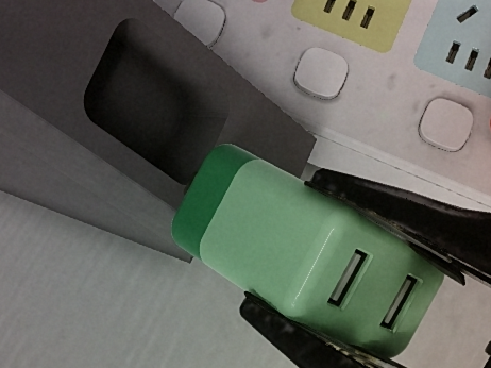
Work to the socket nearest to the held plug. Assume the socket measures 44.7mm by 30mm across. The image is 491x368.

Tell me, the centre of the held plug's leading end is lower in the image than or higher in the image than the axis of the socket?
lower
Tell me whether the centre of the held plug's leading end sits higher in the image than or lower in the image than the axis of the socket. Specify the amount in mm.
21.3 mm lower
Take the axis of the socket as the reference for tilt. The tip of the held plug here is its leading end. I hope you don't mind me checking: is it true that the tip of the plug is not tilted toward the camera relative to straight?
Yes
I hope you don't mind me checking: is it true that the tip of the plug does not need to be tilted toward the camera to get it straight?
No
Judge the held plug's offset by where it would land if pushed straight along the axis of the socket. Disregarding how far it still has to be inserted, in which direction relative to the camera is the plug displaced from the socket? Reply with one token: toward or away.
toward
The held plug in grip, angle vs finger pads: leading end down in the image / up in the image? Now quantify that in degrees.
1.1 degrees up
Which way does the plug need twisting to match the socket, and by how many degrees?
Clockwise, 7.9°
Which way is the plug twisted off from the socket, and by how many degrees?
Counterclockwise, 7.9°
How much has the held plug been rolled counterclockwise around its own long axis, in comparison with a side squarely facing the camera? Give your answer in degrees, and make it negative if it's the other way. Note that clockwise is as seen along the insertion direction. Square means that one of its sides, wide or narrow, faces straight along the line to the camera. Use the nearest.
+3.5
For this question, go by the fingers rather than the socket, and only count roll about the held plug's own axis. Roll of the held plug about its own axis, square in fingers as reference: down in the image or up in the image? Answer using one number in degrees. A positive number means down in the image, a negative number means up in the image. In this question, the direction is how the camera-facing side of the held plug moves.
+2.5
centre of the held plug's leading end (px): (207, 191)
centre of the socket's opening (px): (160, 104)
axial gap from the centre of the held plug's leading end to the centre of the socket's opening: 27.8 mm
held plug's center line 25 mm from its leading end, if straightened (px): (278, 199)
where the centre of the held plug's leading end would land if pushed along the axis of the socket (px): (139, 183)
